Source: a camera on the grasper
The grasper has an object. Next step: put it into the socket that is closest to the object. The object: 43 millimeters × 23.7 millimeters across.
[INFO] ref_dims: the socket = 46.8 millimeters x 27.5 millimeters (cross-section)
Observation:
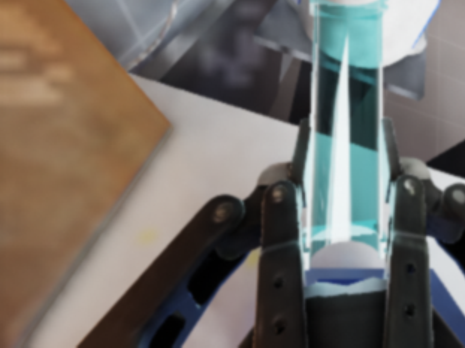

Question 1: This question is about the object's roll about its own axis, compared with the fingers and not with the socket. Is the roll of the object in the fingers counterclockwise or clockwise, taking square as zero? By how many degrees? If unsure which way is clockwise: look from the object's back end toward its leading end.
Counterclockwise, 6 degrees
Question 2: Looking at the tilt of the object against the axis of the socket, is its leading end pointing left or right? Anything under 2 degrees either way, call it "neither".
Right
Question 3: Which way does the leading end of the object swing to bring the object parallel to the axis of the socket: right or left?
Left
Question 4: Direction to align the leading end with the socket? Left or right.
Right
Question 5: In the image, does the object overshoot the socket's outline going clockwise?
Yes.
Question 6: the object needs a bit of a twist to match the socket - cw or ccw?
ccw
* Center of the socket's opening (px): [363, 299]
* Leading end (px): [343, 249]
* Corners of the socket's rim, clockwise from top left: [315, 279], [397, 278], [417, 322], [319, 327]
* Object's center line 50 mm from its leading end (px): [345, 150]
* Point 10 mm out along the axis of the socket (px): [367, 278]
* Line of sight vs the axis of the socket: 54 degrees
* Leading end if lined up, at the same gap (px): [371, 259]
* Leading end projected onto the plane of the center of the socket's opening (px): [335, 288]
